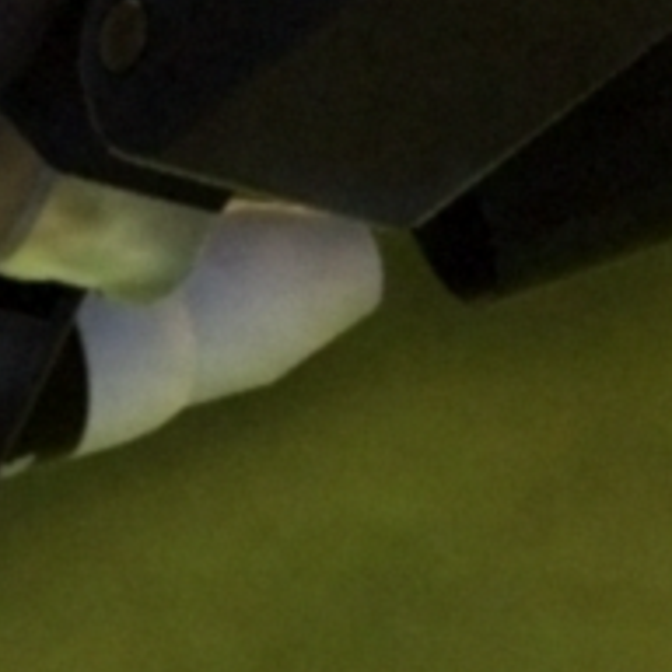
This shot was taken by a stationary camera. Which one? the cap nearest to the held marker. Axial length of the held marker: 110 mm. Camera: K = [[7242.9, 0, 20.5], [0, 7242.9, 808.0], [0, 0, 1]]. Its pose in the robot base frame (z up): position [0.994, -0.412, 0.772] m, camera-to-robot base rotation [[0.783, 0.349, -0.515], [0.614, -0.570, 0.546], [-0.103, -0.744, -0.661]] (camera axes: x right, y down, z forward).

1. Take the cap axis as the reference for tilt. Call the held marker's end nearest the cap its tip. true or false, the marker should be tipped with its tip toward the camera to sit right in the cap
true

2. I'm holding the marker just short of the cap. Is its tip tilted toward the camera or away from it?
Away from the camera.

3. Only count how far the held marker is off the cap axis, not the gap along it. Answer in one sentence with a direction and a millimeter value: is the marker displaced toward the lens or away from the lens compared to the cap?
It is displaced 8.3 mm away from the lens.

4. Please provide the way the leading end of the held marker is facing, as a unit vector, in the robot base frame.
[0.37, 0.91, -0.18]

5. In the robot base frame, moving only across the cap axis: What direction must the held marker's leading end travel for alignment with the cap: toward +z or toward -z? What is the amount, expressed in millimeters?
5.6 mm +z

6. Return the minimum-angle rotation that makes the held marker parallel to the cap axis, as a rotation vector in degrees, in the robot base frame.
[10, -4, 0]

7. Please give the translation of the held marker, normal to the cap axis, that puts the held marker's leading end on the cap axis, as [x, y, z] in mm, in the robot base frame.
[5.6, -2.4, 5.6]

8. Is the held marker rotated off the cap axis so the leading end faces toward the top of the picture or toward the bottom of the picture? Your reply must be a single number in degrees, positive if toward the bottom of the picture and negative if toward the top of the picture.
8

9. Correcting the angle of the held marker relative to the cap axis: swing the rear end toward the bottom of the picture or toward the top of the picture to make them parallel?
down
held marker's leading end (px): (354, 261)
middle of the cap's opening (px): (448, 215)
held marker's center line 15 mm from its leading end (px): (186, 307)
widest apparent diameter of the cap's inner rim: 193 px
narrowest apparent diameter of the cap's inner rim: 73 px
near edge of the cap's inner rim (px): (482, 200)
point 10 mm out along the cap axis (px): (335, 266)
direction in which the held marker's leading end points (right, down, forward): [0.87, -0.26, 0.42]
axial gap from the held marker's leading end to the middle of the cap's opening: 5.1 mm
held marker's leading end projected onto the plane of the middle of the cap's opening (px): (411, 235)
